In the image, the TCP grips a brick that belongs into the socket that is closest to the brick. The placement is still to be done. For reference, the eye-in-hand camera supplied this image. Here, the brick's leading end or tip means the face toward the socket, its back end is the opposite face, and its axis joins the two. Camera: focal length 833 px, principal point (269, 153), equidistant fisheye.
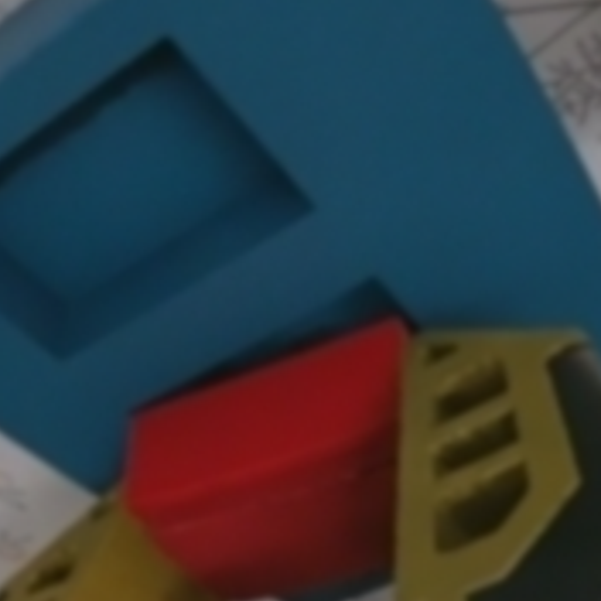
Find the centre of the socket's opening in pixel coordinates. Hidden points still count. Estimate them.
(300, 401)
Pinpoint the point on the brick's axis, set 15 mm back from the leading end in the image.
(306, 496)
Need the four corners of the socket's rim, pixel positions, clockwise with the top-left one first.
(126, 412), (374, 274), (468, 383), (242, 496)
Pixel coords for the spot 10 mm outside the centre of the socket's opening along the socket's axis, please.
(308, 445)
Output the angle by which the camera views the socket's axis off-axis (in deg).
50°
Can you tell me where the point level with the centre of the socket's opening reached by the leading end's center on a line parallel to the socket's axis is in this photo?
(298, 402)
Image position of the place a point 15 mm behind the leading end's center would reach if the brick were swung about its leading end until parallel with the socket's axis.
(313, 497)
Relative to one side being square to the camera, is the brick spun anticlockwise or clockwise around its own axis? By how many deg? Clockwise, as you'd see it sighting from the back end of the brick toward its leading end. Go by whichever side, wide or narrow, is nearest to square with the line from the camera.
Anticlockwise, 23°
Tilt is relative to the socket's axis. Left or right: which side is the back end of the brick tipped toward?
Left
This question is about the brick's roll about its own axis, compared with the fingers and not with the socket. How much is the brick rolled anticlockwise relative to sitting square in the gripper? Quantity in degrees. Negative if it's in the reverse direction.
-8
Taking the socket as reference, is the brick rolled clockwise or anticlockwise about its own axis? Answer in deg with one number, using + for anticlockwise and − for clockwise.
-8
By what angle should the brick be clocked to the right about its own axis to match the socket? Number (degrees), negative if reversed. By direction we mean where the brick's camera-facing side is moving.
-8
